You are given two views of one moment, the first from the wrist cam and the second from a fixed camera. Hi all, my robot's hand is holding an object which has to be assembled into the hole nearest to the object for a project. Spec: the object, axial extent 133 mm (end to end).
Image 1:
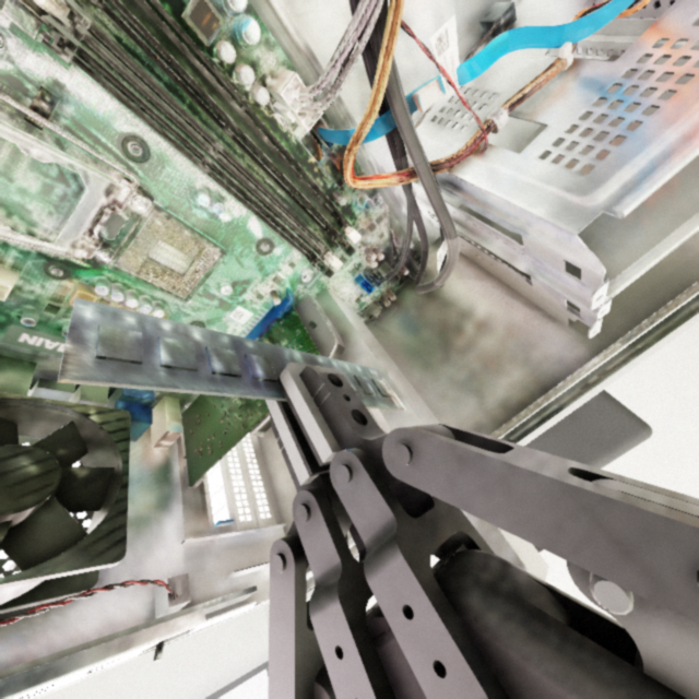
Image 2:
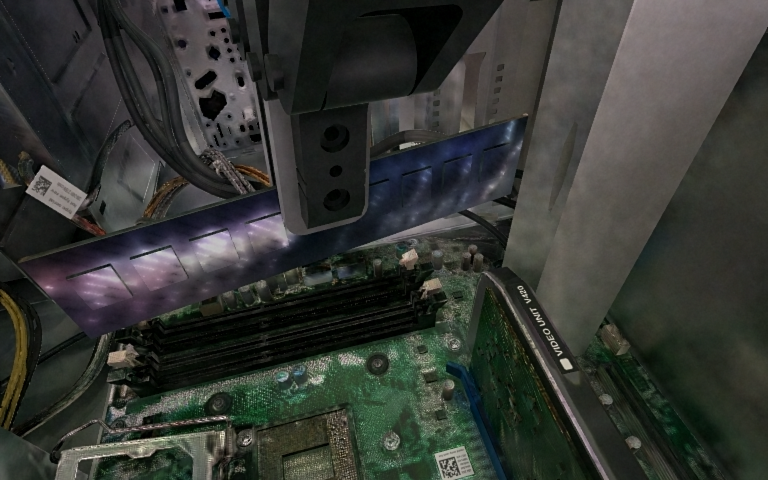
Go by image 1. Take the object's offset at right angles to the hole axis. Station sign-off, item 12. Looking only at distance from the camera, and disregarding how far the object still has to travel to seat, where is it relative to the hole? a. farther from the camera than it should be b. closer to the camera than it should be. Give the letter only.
b

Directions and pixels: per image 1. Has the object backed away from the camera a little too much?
No

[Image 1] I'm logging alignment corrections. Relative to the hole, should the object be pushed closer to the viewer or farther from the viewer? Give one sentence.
It should be pushed farther from the viewer.

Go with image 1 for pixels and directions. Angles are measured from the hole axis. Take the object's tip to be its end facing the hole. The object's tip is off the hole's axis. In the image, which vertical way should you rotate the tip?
Down

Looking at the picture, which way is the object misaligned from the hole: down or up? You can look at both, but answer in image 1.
Up

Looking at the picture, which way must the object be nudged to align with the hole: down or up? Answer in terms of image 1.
Down

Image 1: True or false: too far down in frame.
False

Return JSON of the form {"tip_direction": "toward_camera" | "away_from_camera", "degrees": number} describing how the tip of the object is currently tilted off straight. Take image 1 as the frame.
{"tip_direction": "toward_camera", "degrees": 4.9}

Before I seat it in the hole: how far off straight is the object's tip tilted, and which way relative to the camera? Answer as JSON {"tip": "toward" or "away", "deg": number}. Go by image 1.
{"tip": "toward", "deg": 4.9}
